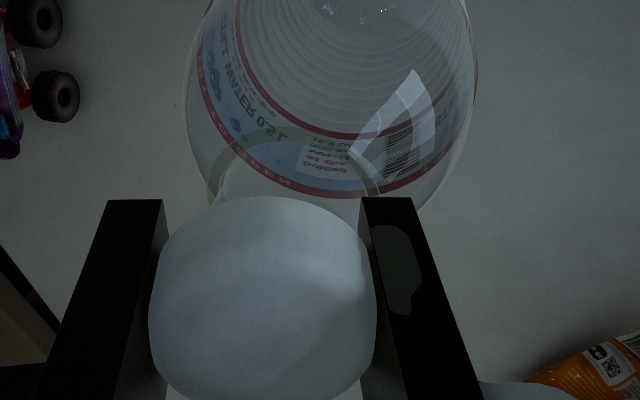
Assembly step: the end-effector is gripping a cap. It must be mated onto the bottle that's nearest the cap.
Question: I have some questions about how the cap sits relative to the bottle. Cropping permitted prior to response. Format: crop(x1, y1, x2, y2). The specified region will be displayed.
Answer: crop(90, 30, 460, 400)
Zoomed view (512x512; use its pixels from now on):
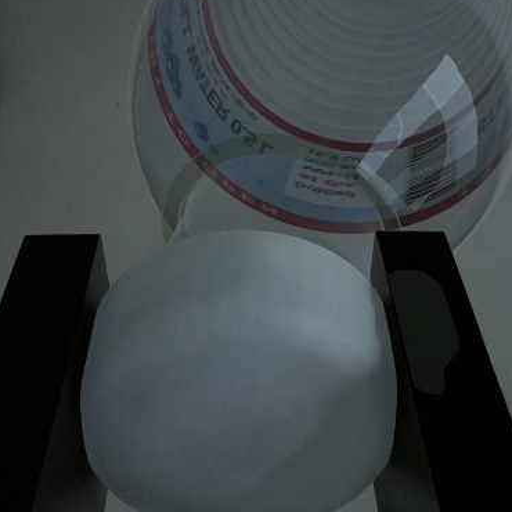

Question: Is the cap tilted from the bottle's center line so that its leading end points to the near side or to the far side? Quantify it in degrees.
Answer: far side, 5 degrees

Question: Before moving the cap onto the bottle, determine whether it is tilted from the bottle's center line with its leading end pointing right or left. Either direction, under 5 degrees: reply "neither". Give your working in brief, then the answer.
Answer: Leading end at (243, 348)
10 mm back along its center line: (242, 429)
If it were straight, that would be at (216, 430)
The difference has a component of 24.6 px right
At about 11.71 px/mm, that's 24.6 / 11.71 = 2.1 mm
Its back end leans asin(2.1 / 10) = 12° that way, so its leading end points left
Final answer: left

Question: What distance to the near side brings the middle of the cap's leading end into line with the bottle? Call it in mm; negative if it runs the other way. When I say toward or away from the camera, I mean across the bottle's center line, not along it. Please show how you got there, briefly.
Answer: Leading end at (243, 348), bottle at (260, 303)
Gap along the axis ≈ 6.2 mm
Pushed straight on, it lands at (257, 306)
Its miss has a component of 3.2 px to the far side
Scale that way ≈ 7.11 px/mm
Offset = 3.2 / 7.11 = 0.5 mm
Final answer: 0.5
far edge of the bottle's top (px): (237, 374)
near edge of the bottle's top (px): (288, 219)
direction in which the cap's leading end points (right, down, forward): [-0.07, -0.57, 0.82]
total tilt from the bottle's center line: 13 degrees
